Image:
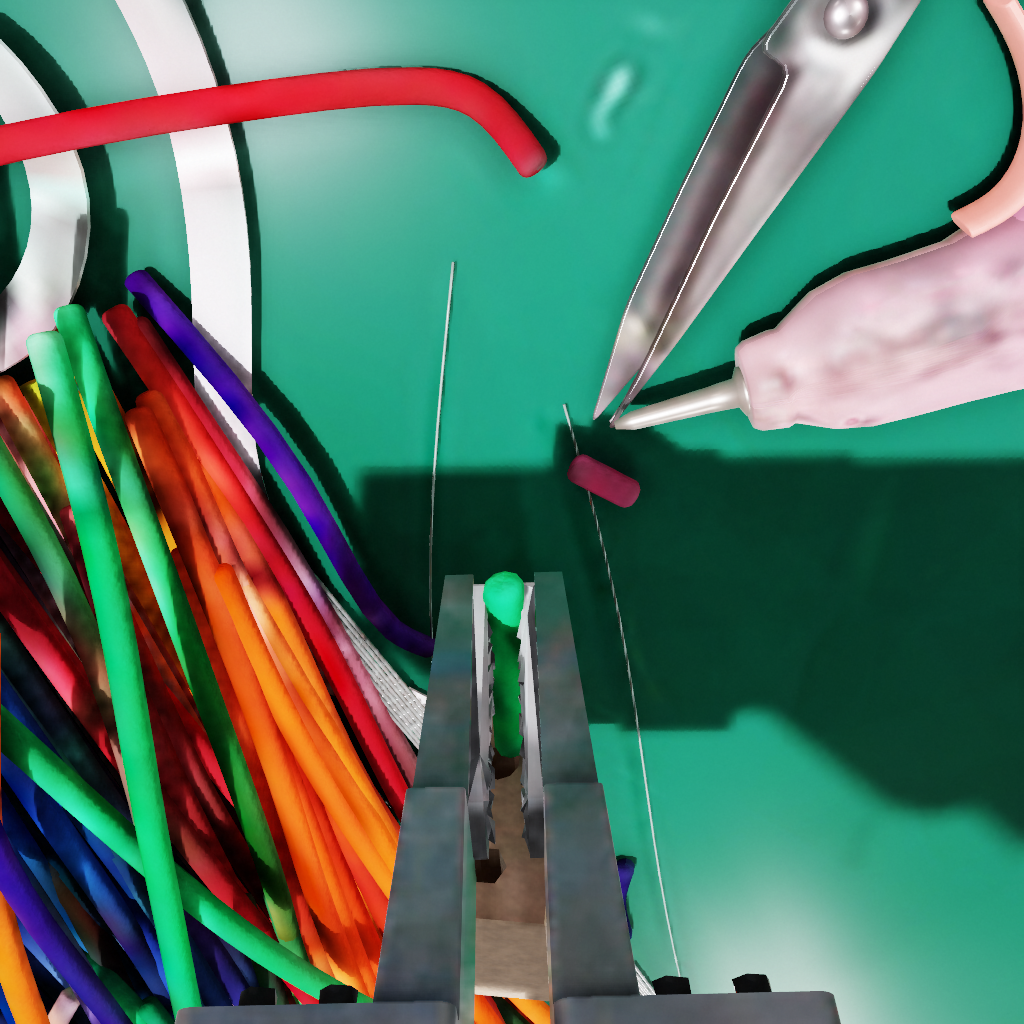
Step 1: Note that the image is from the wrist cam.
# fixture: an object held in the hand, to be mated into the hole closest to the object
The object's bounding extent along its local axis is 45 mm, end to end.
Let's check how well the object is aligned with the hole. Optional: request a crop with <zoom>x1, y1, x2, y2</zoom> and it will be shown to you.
<zoom>440, 640, 610, 810</zoom>
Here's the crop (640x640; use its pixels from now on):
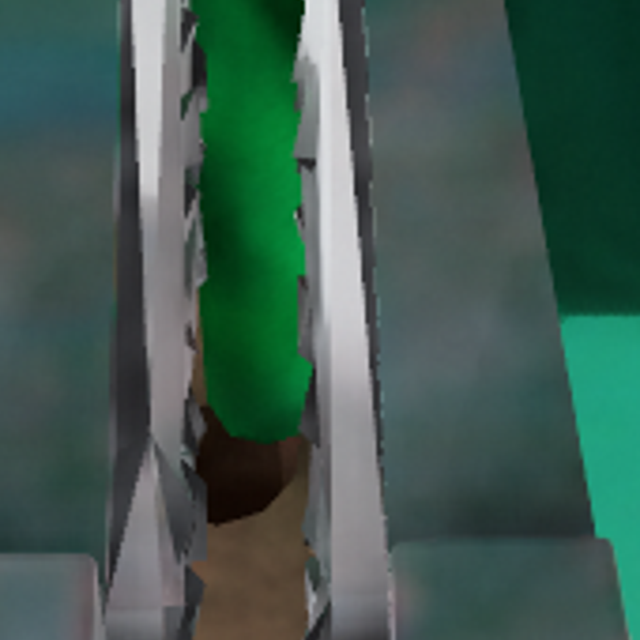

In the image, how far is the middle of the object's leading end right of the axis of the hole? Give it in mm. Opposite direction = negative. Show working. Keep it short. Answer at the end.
Leading end at (272, 401), hole at (226, 459)
Gap along the axis ≈ 1.1 mm
Pushed straight in, it lands at (273, 414)
Its miss has a component of 51.6 px right
Scale that way ≈ 20.35 px/mm
Offset = 51.6 / 20.35 = 2.5 mm
Answer: 2.5

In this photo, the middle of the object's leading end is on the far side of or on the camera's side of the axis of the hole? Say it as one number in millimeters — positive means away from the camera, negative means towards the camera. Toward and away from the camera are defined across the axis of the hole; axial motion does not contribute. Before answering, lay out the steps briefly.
Leading end at (272, 401), hole at (226, 459)
Gap along the axis ≈ 1.1 mm
Pushed straight in, it lands at (273, 414)
Its miss has a component of 39.6 px away from the camera
Scale that way ≈ 17.68 px/mm
Offset = 39.6 / 17.68 = 2.2 mm
Answer: 2.2

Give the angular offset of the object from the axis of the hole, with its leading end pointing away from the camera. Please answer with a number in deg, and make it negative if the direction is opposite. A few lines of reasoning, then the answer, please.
Leading end at (272, 401)
20 mm back along its center line: (258, 155)
If it were straight, that would be at (251, 152)
The difference has a component of 2.9 px towards the camera
At about 17.88 px/mm, that's 2.9 / 17.88 = 0.2 mm
Its back end leans asin(0.2 / 20) = 1° that way, so its leading end points away from the camera
Answer: 1

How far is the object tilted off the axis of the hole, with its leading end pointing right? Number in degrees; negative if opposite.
-1

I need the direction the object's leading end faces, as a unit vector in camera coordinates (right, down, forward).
[0.03, 0.73, 0.68]

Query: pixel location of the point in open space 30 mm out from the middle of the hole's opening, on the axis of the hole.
(186, 74)
